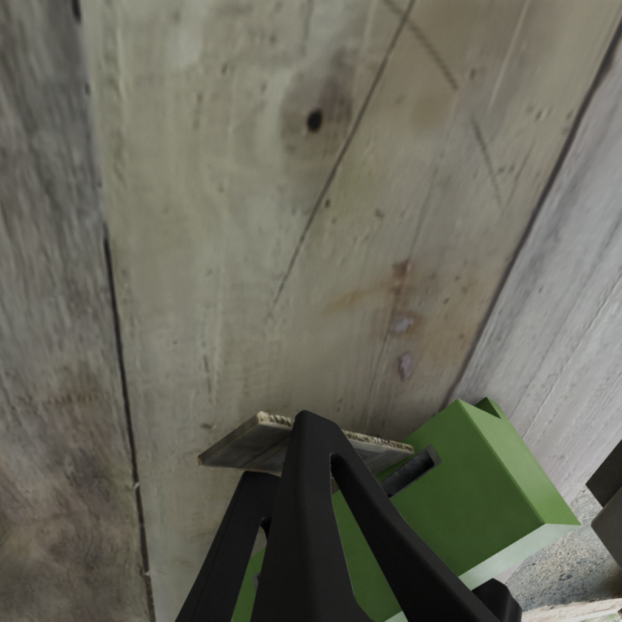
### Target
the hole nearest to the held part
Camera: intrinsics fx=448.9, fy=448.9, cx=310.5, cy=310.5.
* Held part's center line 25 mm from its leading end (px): (350, 458)

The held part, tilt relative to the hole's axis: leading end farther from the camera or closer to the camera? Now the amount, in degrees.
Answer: 1° farther
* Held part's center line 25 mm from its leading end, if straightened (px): (349, 456)

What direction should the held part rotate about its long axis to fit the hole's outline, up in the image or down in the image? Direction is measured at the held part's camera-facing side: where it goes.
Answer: Up

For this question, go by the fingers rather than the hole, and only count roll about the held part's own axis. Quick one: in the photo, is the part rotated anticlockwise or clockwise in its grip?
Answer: It's rotated clockwise in its grip.

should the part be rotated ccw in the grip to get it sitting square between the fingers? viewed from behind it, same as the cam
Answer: yes

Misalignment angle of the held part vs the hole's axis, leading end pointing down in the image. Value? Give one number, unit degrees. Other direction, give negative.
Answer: -1

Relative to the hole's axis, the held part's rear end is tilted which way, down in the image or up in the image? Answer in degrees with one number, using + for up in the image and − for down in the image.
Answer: -1

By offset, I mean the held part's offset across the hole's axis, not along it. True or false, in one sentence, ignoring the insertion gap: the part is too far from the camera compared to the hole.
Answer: True, it is too far from the camera.

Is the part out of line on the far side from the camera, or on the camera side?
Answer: On the far side from the camera, 4.7 mm.
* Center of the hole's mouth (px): (401, 478)
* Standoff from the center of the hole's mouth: 4.3 mm
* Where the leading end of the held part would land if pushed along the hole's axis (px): (392, 465)
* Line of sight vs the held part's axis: 31°
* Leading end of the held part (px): (386, 464)
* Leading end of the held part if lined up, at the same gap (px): (395, 477)
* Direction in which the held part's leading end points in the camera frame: [0.64, 0.32, 0.70]
